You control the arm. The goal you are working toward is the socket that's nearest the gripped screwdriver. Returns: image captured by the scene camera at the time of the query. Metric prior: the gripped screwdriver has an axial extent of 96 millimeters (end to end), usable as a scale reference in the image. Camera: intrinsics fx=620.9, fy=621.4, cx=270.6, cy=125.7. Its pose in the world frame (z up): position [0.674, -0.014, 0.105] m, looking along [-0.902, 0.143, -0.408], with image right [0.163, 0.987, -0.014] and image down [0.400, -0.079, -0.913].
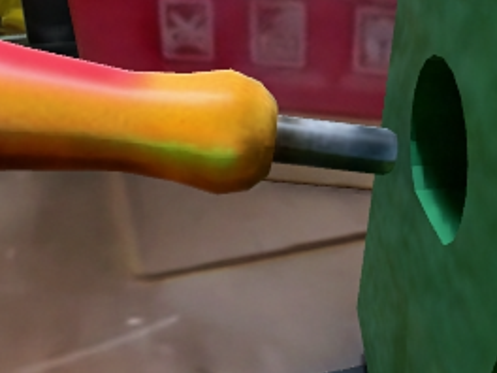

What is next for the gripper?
Swing the gripped screwdriver's tail end 8° down in the image and 5° away from the camera, pivoting on its leading end. Move the gripped screwdriver 9.4 mm towards the camera. Then guide it straight in.
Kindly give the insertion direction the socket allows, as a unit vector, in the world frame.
[0.12, 0.99, 0.00]
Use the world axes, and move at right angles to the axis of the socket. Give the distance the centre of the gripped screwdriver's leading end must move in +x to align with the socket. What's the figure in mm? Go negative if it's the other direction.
8.3
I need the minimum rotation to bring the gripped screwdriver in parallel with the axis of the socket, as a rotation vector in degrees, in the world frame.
[9, -1, 0]
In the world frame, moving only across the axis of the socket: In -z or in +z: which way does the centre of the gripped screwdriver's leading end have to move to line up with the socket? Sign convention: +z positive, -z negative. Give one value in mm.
4.3
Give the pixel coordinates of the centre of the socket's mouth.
[434, 150]
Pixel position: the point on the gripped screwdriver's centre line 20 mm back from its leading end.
[243, 134]
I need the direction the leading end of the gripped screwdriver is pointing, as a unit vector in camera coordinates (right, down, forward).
[0.99, 0.12, 0.10]
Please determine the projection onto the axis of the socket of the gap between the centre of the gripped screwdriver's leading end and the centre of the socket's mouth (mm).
3.1
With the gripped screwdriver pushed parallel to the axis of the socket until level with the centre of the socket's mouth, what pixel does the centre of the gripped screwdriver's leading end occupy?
[414, 151]
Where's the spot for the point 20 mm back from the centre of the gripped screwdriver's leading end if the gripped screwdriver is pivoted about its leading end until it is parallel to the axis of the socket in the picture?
[242, 157]
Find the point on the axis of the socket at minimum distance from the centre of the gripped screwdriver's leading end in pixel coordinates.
[408, 151]
